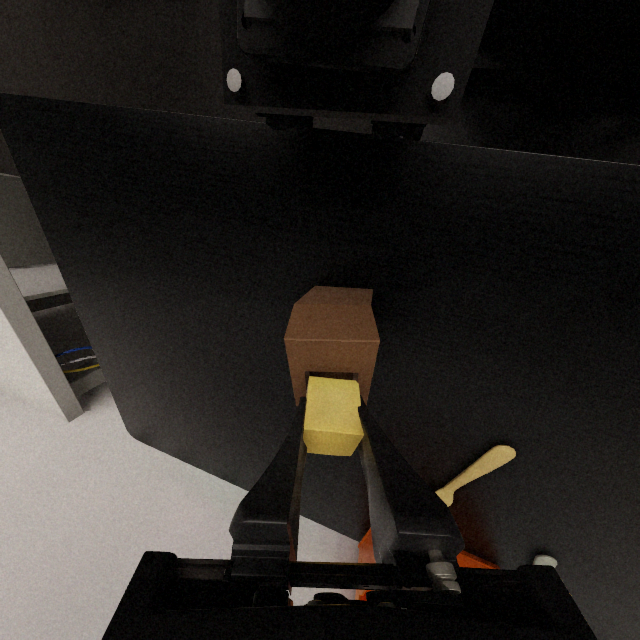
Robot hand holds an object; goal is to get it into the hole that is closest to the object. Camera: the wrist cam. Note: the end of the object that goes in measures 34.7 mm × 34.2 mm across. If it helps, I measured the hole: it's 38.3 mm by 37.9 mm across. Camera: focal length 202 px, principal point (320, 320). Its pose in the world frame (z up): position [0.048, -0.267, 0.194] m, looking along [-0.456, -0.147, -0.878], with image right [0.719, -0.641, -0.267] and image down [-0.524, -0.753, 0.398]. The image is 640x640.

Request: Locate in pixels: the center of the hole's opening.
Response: (330, 387)
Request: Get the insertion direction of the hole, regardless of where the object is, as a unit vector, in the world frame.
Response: [0.00, 0.30, -0.95]
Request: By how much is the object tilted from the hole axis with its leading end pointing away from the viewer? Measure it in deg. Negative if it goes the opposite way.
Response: -1
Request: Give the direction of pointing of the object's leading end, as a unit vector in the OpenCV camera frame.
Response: [0.03, -0.62, 0.79]
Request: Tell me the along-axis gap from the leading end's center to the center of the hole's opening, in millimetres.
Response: 4.5 mm
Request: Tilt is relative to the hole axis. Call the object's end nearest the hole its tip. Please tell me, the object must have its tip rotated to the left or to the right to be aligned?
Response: To the right.
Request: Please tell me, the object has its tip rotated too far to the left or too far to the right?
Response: Too far to the left.
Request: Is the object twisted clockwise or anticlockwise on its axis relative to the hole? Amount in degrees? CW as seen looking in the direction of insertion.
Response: clockwise, 8°
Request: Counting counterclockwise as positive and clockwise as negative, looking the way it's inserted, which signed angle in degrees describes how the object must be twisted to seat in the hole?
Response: 8°
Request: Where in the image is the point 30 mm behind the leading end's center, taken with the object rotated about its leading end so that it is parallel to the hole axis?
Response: (329, 435)
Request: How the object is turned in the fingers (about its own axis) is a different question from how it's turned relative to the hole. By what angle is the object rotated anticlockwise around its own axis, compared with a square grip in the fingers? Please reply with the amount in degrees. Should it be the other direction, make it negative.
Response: -7
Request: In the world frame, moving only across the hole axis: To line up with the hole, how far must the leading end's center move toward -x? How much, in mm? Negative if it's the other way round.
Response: +0.7
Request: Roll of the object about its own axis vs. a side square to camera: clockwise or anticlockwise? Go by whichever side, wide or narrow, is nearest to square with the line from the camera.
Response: clockwise
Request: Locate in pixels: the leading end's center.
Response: (330, 391)
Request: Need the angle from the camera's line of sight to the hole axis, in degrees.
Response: 56°
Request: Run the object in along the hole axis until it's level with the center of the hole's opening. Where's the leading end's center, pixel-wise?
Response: (330, 386)
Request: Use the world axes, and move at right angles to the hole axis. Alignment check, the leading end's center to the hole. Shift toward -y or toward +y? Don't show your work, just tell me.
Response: -y
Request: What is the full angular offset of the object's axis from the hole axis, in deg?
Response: 2°
